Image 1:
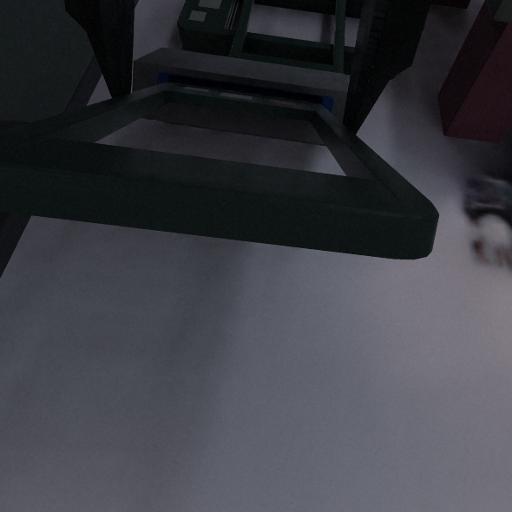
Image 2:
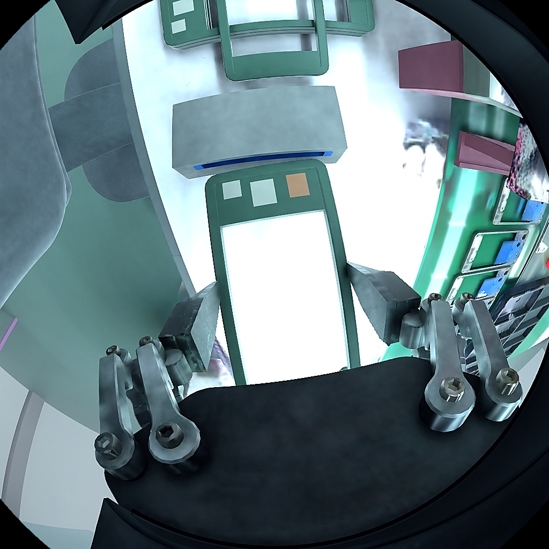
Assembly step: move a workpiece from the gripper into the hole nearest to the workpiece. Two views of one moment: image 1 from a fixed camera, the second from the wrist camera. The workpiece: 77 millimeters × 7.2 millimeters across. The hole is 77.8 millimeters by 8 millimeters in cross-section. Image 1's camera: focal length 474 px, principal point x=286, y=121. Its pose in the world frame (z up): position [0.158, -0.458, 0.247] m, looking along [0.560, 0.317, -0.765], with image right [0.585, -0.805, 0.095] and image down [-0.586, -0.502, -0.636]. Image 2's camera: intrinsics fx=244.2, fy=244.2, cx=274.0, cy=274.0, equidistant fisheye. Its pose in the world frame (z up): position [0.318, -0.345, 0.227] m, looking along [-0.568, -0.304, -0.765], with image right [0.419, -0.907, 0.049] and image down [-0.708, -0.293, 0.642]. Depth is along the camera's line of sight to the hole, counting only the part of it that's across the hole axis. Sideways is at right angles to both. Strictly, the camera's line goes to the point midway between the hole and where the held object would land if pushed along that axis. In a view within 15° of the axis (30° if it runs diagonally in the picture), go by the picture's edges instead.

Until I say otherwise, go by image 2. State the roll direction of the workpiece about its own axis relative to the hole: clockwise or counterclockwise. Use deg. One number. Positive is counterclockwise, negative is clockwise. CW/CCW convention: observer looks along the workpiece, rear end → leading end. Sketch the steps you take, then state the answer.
Across its leading end, its midline runs from x=210, y=177 to x=317, y=160
Matched to the hole, that would run from x=210, y=177 to x=317, y=159
So it's rolled about 0°
So: 0
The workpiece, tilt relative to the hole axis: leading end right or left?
left
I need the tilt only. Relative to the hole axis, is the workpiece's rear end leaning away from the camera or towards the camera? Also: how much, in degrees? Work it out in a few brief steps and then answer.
If it were straight, the workpiece would be seen about 72° from end-on
It's seen about 63° from end-on
Its rear end leans 72 - 63 = 9° towards the camera, so its leading end points away from the camera
So: towards, 9 degrees
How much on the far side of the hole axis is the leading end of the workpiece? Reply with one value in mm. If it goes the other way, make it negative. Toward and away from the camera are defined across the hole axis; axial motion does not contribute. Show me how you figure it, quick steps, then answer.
Image 2: leading end at x=264, y=167, hole at x=262, y=158
Image 1: leading end at x=243, y=99, hole at x=245, y=93
Let g be the gap along the axis, d the offset away from image 2's camera, and s the offset to the right in image 2
s ≈ 0.3 mm
In image 2 it looks 5.9 mm out along the axis: 0.94 g + 0.35 d = 5.9
In image 1 it looks 3.2 mm out along the axis: 0.26 g + 0.91 d - 0.32 s = 3.2
Solving: g = 5.5 mm, d = 2.0 mm
So: 2.0
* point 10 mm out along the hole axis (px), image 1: x=242, y=98
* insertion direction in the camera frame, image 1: [0.04, -0.29, 0.96]
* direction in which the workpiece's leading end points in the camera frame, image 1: [-0.05, -0.14, 0.99]
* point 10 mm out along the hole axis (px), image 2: x=264, y=172
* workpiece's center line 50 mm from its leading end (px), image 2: x=277, y=243
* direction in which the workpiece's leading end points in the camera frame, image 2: [-0.16, -0.99, 0.04]
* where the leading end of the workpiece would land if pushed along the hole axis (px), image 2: x=263, y=159
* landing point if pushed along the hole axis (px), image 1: x=245, y=97
